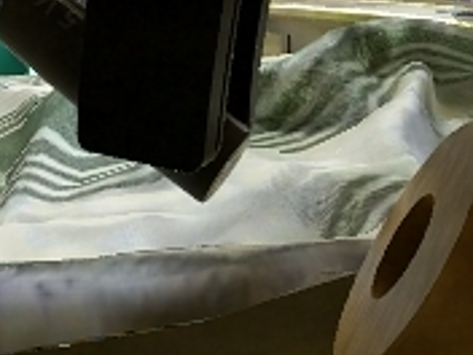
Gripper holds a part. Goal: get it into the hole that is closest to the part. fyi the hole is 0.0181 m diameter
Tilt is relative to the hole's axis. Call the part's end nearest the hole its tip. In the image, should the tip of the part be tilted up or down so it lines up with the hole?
up

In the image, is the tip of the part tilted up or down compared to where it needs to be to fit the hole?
down

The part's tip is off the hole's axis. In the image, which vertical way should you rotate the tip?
Up

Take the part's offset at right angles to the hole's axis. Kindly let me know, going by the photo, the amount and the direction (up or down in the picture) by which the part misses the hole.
Down, 3 mm

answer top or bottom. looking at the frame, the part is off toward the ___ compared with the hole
bottom

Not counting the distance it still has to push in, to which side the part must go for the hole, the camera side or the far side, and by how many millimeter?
To the camera side, 6 mm.

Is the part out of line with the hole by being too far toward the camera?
No
